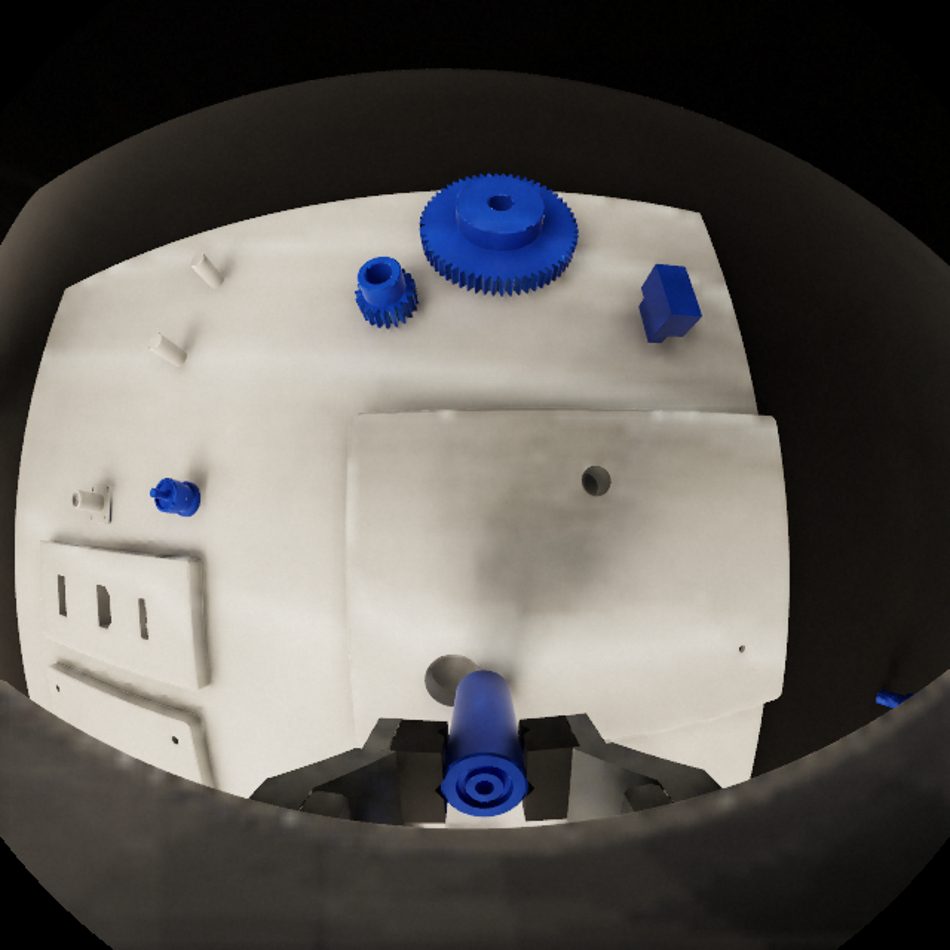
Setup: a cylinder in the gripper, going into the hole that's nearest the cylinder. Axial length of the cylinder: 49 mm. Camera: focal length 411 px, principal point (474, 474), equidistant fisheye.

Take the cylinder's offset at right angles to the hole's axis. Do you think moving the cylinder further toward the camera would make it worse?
No

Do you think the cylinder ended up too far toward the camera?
No

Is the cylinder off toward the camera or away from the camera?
away from the camera

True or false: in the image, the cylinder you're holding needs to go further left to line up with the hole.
True

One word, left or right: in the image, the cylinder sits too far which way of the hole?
right
